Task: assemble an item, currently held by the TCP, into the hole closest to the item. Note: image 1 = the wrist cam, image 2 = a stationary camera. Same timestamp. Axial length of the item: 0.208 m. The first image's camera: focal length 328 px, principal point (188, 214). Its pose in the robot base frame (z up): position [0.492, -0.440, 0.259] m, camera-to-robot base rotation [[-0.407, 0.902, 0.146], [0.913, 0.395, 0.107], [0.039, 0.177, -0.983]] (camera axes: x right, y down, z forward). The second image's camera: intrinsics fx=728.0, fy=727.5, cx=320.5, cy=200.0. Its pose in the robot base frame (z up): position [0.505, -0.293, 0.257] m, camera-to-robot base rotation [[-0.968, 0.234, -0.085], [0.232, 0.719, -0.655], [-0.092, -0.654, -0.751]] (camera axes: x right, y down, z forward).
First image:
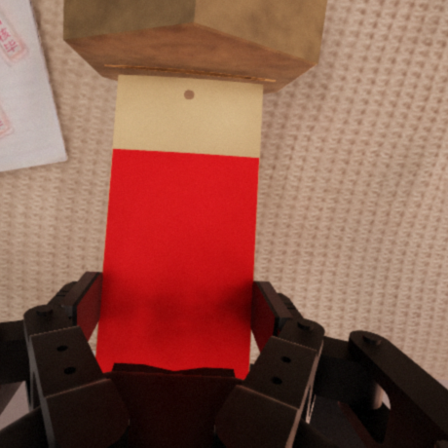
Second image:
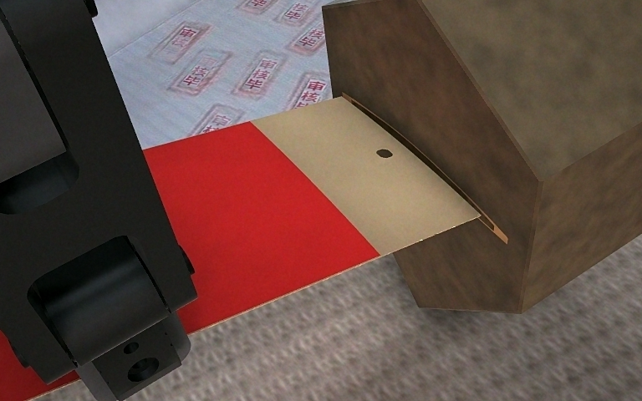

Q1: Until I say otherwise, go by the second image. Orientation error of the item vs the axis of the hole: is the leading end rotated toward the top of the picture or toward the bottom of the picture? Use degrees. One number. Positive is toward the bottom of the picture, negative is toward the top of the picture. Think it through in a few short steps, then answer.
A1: Leading end at (406, 148)
50 mm back along its center line: (267, 194)
If it were straight, that would be at (268, 223)
The difference has a component of 25.2 px toward the top of the picture
At about 3.48 px/mm, that's 25.2 / 3.48 = 7.2 mm
Its tail end leans asin(7.2 / 50) = 8° that way, so its leading end points toward the bottom of the picture
So: 8
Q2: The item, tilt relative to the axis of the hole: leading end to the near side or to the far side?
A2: Far side
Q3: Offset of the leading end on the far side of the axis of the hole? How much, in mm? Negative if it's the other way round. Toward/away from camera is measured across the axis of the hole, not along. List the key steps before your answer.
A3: The second image: leading end at (406, 148), hole at (415, 154)
The first image: leading end at (191, 78), hole at (190, 72)
Let g be the gap along the axis, d the offset away from the second image's camera, and s the offset downward in the second image
s ≈ -3.1 mm
In the second image it looks 1.8 mm out along the axis: 0.9 g + 0.43 d = 1.8
In the first image it looks 0.5 mm across the axis (right is positive): -0.64 d + 0.77 s = 0.5
Solving: g = 4.2 mm, d = -4.5 mm
So: -4.5
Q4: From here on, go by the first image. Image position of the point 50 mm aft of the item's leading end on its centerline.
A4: (184, 182)
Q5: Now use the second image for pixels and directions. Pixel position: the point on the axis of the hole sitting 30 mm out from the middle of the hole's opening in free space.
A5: (338, 197)
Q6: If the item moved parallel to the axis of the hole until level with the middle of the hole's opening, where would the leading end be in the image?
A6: (416, 143)
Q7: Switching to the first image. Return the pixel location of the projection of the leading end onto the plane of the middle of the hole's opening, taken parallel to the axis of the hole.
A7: (192, 69)
